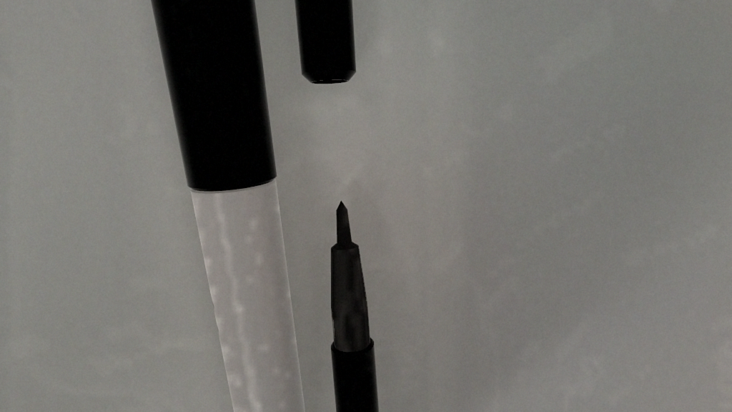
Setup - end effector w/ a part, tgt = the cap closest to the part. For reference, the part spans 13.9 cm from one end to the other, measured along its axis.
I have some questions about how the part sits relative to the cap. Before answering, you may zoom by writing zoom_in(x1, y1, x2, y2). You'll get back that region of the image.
zoom_in(150, 0, 530, 380)
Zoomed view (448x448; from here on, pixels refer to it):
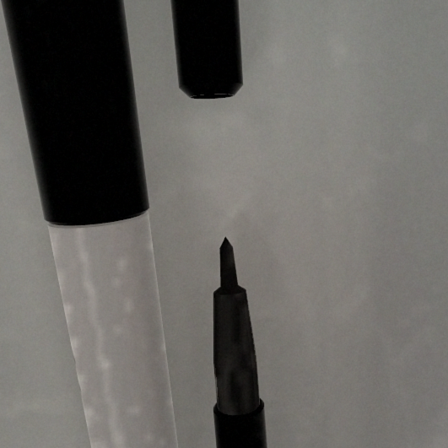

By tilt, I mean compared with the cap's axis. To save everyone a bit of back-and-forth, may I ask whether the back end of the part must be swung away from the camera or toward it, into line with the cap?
Away

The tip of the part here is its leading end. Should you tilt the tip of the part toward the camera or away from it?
toward

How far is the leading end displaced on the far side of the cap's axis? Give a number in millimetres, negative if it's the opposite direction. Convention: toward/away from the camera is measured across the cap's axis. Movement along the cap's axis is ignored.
2
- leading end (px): [225, 236]
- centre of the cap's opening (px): [211, 96]
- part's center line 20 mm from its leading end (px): [233, 344]
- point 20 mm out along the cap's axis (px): [220, 219]
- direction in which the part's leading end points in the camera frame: [-0.07, -0.99, -0.09]

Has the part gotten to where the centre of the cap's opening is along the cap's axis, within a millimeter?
no
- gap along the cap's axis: 24 mm
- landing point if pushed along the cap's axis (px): [215, 97]
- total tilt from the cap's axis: 10.0°
